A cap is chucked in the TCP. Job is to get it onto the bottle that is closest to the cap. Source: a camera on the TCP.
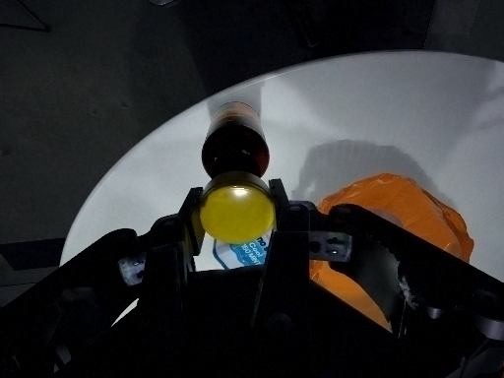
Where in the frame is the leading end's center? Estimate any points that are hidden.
[236, 201]
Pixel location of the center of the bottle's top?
[235, 174]
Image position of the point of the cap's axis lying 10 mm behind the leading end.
[236, 212]
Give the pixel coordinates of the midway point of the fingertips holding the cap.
[237, 198]
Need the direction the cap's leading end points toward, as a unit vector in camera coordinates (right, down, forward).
[-0.06, -0.54, 0.84]
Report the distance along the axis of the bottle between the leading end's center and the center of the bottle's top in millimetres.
25 mm
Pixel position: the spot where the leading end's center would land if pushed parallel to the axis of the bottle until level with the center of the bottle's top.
[236, 180]
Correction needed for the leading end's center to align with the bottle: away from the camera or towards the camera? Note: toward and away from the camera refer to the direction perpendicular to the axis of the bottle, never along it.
Towards
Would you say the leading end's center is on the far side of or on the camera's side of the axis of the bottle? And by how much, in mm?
4 mm to the far side
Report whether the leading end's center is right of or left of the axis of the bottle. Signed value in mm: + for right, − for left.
1
